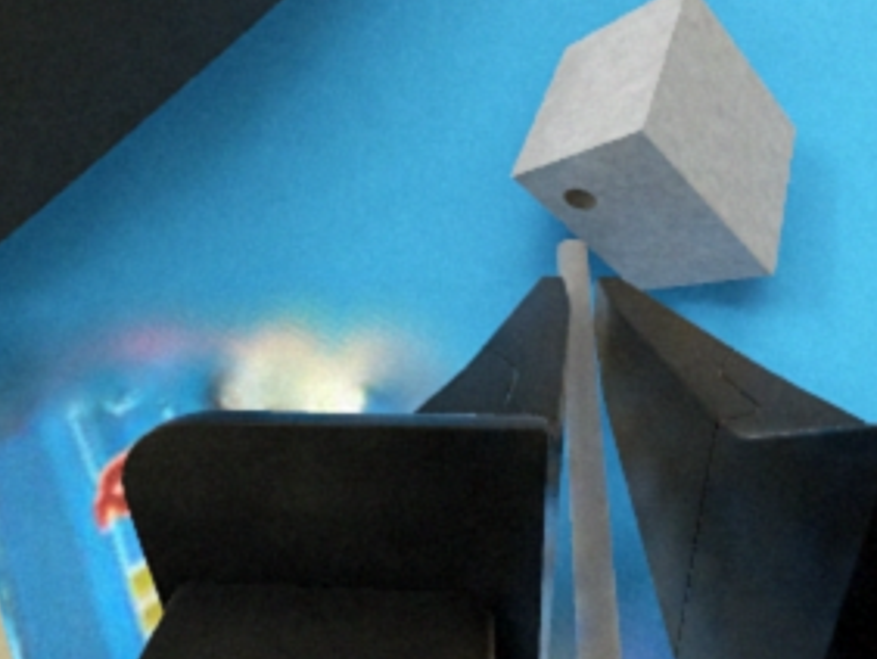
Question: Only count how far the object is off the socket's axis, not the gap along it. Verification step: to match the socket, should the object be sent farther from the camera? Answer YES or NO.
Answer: NO
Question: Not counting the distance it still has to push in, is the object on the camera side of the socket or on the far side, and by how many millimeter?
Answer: On the far side, 3.9 mm.
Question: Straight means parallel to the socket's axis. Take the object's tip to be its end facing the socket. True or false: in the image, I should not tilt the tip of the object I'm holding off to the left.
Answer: True
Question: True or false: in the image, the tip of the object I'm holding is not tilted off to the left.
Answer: False
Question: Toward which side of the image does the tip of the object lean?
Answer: Left
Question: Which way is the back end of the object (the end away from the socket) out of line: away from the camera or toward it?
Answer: Toward it
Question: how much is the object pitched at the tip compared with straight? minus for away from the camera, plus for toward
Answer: -5°
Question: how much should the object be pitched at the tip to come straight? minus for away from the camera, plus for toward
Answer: +5°
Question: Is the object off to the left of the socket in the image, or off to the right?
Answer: It's off to the right.
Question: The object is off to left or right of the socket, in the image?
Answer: Right
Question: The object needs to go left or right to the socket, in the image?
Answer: Left
